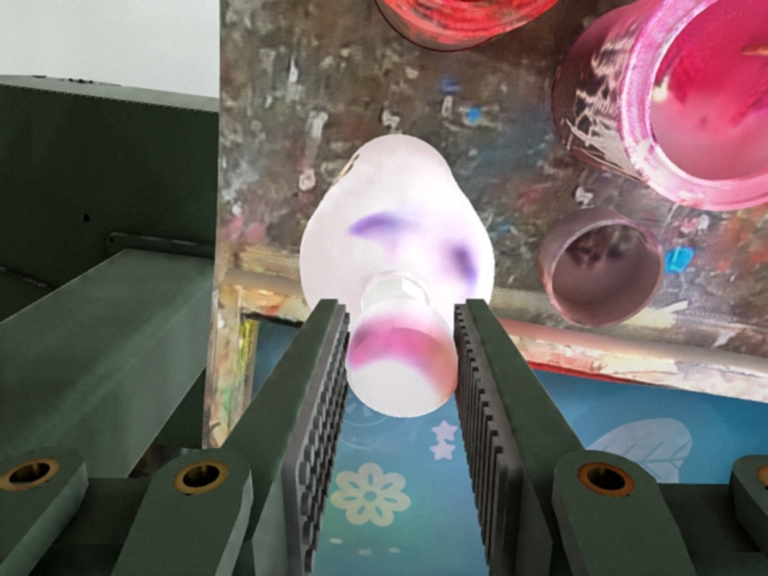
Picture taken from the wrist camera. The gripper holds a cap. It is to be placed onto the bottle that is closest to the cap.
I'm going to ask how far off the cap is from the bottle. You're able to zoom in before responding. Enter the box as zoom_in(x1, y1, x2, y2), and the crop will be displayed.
zoom_in(290, 210, 530, 450)
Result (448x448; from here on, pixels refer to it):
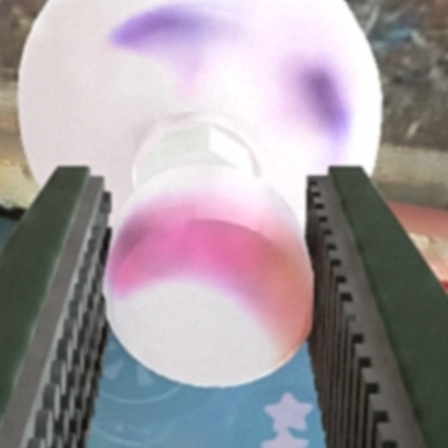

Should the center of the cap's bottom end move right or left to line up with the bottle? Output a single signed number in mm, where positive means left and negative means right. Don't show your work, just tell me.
2.2

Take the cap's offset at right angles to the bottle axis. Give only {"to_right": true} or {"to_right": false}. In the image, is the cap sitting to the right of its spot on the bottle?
{"to_right": true}

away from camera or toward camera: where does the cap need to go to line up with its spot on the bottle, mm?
away from camera, 9.0 mm

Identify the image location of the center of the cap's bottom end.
(208, 252)

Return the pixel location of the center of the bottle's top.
(195, 207)

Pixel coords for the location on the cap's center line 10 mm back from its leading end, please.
(208, 284)

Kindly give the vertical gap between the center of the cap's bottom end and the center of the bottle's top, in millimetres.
34.1

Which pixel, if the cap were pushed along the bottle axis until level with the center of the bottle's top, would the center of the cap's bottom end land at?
(210, 161)

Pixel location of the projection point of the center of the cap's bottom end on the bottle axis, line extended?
(190, 306)
